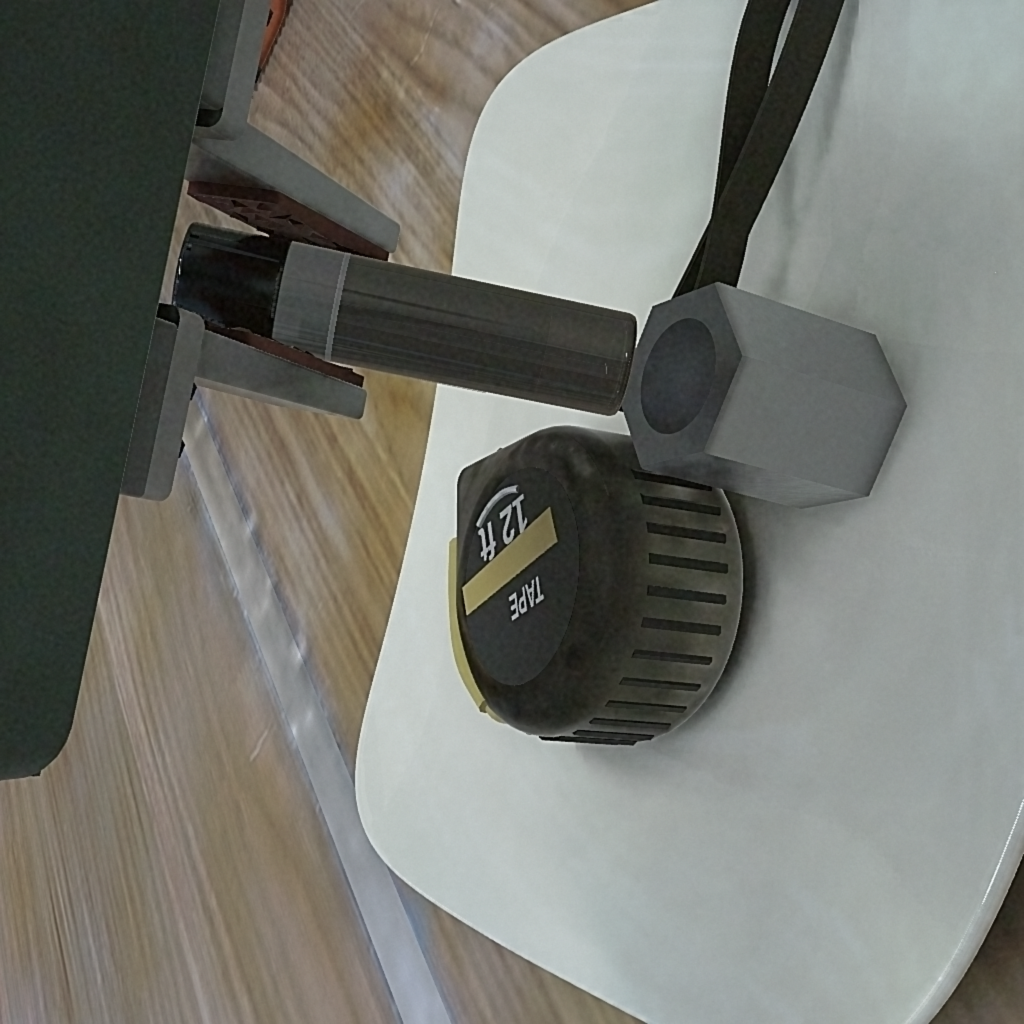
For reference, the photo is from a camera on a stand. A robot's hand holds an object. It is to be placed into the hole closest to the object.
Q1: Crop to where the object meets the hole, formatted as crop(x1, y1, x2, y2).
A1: crop(260, 190, 790, 720)
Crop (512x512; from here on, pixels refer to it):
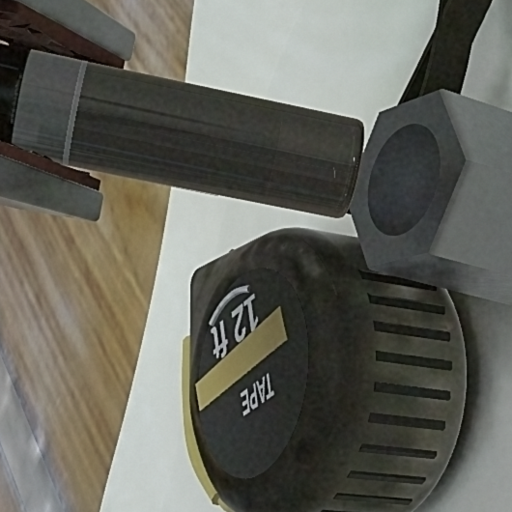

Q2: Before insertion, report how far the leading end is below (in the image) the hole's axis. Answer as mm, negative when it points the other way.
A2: 0.8

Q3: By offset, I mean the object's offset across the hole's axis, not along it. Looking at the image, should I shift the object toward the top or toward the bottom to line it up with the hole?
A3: Shift it toward the top of the image.

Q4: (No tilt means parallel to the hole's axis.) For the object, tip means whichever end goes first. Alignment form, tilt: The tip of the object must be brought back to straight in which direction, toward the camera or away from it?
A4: The tip must be brought back 26° away from the camera.

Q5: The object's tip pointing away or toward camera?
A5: toward

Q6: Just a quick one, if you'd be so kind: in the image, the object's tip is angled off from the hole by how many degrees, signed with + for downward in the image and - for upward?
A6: -5°

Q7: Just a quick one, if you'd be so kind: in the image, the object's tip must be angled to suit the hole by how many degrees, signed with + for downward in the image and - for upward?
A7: +5°

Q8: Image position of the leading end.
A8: (353, 170)

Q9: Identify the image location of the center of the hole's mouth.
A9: (402, 179)

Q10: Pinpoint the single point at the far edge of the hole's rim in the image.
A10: (371, 170)

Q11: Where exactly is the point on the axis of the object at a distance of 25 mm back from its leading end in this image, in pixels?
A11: (216, 142)

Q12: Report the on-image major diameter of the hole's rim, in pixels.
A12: 115

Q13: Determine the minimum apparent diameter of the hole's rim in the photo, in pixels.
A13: 67

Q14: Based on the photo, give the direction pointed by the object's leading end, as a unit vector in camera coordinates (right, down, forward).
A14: [0.98, 0.19, 0.08]

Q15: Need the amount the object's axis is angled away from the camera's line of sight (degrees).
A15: 82

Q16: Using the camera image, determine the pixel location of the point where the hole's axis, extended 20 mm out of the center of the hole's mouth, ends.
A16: (314, 153)

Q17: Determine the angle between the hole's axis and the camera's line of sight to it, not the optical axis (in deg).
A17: 54

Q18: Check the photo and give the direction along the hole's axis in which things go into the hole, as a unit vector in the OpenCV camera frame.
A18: [0.83, 0.19, 0.52]

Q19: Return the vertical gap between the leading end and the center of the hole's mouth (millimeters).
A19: 11.0

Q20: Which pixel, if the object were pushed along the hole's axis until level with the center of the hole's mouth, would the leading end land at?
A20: (401, 184)
